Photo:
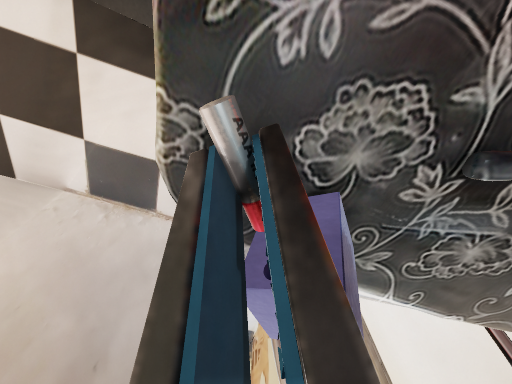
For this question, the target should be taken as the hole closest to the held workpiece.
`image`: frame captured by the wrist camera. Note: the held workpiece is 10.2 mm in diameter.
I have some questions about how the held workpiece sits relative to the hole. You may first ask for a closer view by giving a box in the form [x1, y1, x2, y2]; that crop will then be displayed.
[140, 90, 370, 320]
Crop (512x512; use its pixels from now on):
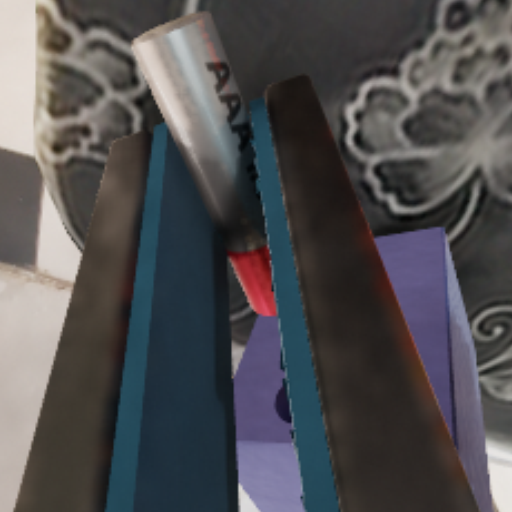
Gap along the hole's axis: 21.9 mm
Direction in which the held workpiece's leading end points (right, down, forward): [0.33, 0.81, 0.48]

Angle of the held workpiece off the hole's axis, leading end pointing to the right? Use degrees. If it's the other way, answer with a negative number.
-3.1

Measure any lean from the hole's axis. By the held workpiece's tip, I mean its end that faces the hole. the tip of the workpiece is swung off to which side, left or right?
left
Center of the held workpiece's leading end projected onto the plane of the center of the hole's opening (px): (325, 386)
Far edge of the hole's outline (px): (292, 377)
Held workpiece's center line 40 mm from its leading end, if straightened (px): (165, 66)
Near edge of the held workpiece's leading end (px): (292, 318)
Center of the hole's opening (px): (301, 397)
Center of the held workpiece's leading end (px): (282, 299)
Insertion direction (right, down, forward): [0.39, 0.81, 0.44]

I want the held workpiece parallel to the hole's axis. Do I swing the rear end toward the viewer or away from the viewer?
Away
